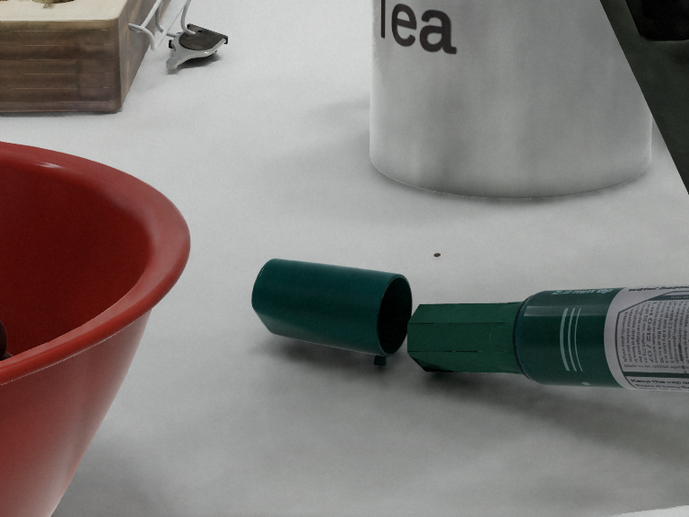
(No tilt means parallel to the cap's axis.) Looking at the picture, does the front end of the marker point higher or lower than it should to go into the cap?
lower

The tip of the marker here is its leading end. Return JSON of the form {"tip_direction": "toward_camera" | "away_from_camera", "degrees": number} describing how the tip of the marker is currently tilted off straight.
{"tip_direction": "away_from_camera", "degrees": 14}

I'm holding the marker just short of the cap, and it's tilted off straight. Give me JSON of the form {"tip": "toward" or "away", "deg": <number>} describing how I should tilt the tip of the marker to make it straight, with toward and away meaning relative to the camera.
{"tip": "toward", "deg": 14}

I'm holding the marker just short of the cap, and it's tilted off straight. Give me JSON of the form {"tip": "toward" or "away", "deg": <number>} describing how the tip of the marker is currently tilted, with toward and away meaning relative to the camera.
{"tip": "away", "deg": 14}

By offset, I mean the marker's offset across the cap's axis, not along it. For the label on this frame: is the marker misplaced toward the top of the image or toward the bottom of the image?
Bottom

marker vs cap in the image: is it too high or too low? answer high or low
low

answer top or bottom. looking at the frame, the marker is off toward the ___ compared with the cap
bottom
